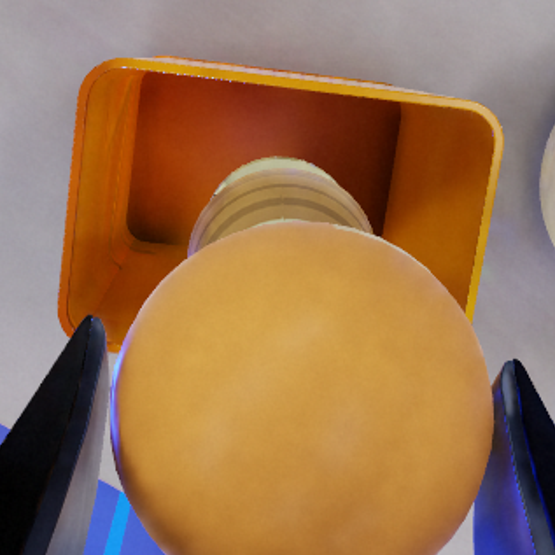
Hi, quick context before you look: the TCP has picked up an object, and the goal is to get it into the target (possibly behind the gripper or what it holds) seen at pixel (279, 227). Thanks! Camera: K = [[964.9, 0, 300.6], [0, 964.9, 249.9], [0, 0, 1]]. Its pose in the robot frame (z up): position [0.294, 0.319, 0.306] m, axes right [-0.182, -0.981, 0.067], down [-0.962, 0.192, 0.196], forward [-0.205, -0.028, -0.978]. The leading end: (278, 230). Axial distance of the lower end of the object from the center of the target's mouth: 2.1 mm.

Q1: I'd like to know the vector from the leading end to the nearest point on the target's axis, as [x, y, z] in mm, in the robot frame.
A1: [0.2, -0.3, 0.0]
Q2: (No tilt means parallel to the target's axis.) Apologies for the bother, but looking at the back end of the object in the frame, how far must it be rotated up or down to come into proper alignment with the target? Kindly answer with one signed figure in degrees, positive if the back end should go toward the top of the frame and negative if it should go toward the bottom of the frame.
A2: +5°
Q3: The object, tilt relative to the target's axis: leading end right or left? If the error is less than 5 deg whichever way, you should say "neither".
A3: neither
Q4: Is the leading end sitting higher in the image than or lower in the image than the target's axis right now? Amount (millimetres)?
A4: Lower, 0.2 mm
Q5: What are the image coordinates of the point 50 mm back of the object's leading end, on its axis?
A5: (289, 315)
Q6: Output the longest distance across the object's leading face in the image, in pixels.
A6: 150 px
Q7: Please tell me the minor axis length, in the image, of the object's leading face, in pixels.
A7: 143 px
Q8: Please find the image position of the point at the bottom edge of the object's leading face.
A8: (279, 301)
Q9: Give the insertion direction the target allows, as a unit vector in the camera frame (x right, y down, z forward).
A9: [-0.07, -0.20, 0.98]
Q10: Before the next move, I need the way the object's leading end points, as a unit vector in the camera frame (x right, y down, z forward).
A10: [-0.05, -0.28, 0.96]
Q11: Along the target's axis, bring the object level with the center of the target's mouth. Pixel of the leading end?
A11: (278, 228)
